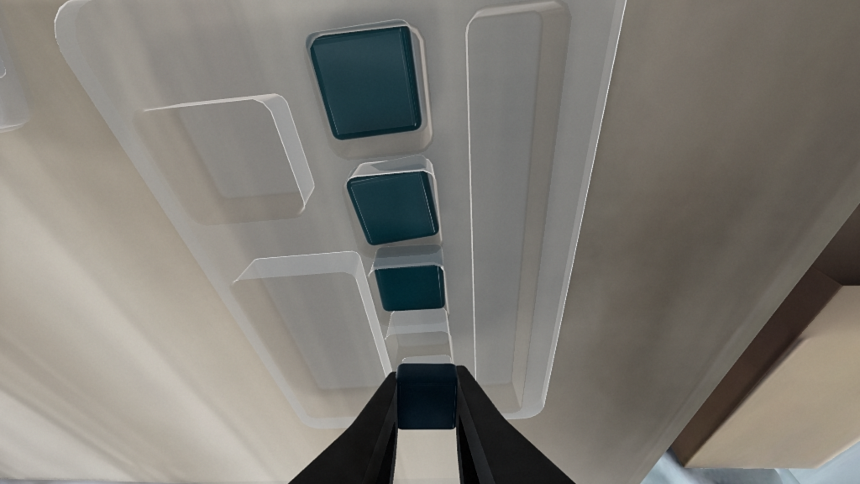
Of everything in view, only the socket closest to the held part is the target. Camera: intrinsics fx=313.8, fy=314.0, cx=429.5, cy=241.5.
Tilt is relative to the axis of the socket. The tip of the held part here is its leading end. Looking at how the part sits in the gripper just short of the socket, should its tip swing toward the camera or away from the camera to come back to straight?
Its tip should swing 18° toward the camera.
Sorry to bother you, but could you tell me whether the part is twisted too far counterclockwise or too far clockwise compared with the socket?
Clockwise
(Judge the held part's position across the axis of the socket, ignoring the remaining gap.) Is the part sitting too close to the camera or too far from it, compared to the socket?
Too far
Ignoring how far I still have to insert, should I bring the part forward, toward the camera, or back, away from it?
I should bring it forward.
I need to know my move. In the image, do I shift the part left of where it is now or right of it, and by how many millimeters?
Left of it, 2.3 mm
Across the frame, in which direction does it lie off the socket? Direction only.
right
